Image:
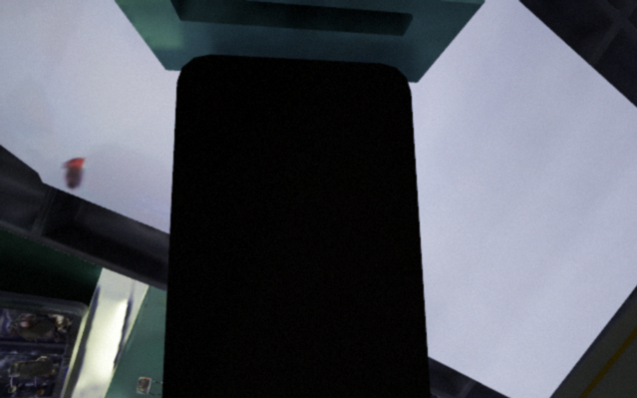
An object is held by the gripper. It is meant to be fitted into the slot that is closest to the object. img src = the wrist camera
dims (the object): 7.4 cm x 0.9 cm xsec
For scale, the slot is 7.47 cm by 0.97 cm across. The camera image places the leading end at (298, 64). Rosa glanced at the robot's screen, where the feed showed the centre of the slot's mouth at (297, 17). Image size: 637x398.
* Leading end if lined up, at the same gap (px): (297, 55)
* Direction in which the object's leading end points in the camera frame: [-0.02, -0.99, 0.12]
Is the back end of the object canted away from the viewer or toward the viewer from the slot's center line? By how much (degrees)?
1° away
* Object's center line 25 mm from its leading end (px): (299, 137)
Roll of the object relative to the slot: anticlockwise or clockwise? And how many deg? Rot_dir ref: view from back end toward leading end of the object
0°
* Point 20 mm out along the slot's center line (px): (297, 75)
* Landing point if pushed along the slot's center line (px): (298, 29)
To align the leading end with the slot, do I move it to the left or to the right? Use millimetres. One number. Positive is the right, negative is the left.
-0.4
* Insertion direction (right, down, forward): [-0.01, -0.99, 0.13]
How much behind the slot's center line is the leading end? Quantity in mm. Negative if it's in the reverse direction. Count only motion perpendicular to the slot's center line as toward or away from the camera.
4.9
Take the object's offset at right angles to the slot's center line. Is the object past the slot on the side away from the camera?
Yes
